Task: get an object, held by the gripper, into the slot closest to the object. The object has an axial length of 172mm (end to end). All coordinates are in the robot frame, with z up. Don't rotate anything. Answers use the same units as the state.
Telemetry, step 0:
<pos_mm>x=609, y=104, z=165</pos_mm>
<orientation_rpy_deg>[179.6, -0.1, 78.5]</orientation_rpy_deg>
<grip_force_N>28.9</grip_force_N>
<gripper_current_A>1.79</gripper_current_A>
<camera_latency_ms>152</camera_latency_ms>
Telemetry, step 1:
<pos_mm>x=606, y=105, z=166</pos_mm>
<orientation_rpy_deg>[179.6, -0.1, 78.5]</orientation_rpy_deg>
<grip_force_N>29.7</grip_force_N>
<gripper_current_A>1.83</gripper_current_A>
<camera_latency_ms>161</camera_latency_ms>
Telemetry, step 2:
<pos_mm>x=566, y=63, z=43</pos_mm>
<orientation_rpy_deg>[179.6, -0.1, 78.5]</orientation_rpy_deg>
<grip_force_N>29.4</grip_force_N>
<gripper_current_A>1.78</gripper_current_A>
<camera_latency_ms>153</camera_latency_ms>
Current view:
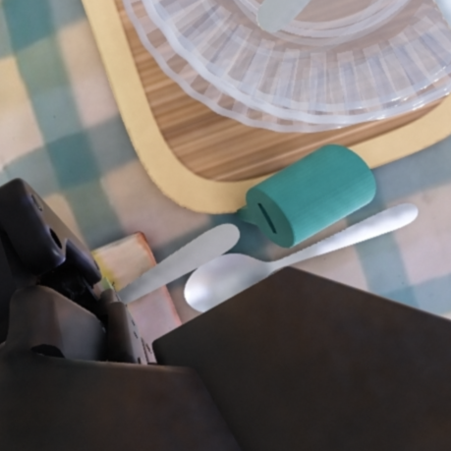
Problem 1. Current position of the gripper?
x=566, y=63, z=43

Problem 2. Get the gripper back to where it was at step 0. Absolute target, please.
x=609, y=104, z=165
